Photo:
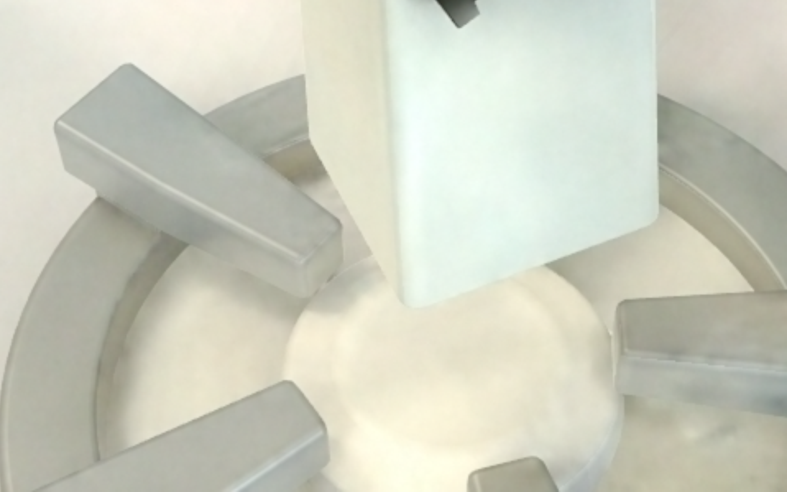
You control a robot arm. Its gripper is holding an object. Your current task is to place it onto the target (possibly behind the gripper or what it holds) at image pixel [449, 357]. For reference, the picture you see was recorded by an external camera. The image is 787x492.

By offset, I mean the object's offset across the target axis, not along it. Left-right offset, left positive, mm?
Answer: -3.2 mm
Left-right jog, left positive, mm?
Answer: 3.2 mm
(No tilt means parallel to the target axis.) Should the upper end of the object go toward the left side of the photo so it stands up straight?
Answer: No
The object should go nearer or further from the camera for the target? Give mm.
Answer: Nearer, 0.8 mm.
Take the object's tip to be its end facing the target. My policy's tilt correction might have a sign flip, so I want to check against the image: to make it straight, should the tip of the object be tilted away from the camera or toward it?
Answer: The tip should be tilted away from the camera.
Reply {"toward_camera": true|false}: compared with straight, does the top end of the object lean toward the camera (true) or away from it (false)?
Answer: {"toward_camera": false}
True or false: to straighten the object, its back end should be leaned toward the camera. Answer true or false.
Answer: true
